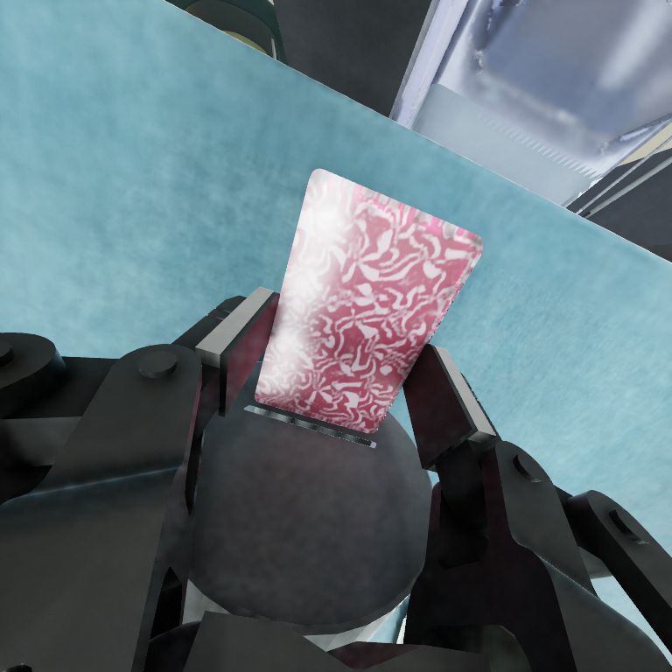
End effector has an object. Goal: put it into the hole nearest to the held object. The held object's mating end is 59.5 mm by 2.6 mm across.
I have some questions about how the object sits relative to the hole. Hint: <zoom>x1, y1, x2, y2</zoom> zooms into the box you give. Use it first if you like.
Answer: <zoom>90, 130, 450, 490</zoom>
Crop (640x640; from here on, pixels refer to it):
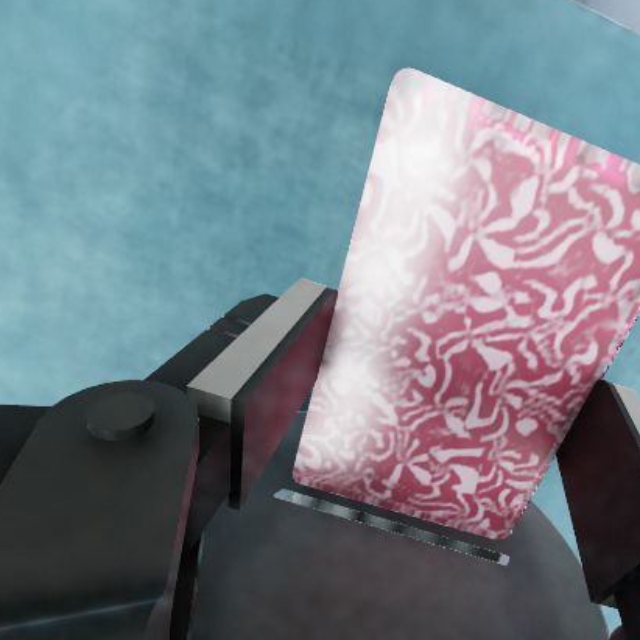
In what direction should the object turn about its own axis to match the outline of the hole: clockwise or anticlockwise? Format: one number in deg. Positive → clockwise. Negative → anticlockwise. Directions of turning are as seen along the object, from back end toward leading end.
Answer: 0
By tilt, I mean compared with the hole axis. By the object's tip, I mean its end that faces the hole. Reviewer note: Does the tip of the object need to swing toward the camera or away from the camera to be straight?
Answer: The tip needs to swing 4° toward the camera.
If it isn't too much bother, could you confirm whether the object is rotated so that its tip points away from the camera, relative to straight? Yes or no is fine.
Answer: Yes
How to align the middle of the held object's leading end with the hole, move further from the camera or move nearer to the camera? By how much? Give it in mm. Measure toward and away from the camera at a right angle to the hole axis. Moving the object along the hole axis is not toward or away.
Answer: further, 0.1 mm
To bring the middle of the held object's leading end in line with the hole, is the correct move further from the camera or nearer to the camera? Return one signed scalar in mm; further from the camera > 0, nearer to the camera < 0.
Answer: 0.1
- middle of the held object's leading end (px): (402, 513)
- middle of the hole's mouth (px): (397, 528)
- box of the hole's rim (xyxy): [282, 490, 503, 564]
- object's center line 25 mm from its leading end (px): (435, 436)
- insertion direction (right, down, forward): [-0.35, 0.89, 0.30]
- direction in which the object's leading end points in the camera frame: [-0.35, 0.87, 0.36]
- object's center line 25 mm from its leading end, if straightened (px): (436, 433)
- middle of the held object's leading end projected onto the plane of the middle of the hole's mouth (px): (396, 528)
